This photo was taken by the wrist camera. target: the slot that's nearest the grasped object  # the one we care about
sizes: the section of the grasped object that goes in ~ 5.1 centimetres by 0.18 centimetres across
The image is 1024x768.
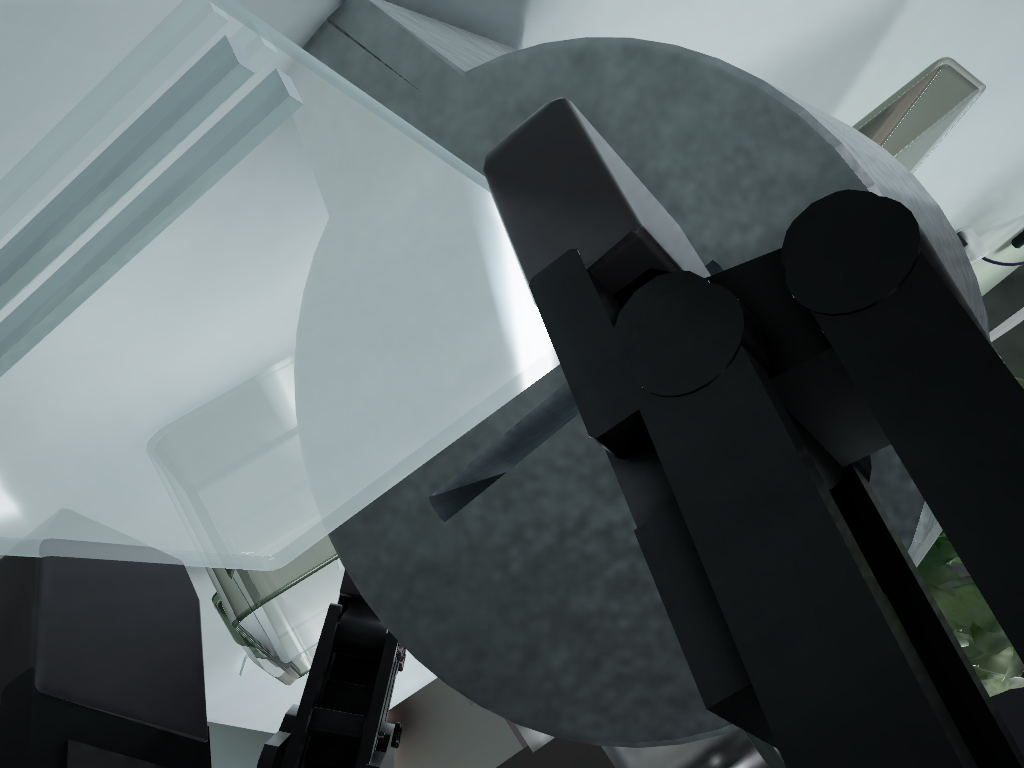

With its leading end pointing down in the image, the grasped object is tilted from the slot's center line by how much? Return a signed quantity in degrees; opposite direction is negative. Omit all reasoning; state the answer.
15.2
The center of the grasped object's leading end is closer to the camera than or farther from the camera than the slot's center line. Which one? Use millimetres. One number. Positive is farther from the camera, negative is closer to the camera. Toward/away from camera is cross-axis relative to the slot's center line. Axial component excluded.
-2
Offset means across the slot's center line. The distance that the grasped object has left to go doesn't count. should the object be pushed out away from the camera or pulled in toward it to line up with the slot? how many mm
pushed out away from the camera, 2 mm
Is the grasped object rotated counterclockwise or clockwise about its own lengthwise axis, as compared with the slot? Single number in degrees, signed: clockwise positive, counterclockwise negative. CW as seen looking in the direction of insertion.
0.9
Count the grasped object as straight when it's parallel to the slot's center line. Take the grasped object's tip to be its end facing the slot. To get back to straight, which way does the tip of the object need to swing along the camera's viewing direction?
Toward the camera
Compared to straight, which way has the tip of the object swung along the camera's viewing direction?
Away from the camera
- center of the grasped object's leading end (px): x=447, y=438
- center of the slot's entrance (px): x=568, y=401
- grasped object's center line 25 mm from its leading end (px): x=292, y=395
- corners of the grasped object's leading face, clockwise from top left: x=273, y=557, x=638, y=287, x=647, y=301, x=279, y=571
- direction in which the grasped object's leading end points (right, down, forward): [0.47, 0.18, 0.86]
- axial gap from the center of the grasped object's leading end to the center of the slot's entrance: 34 mm
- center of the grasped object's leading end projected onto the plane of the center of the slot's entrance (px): x=586, y=404
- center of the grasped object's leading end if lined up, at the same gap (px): x=427, y=434
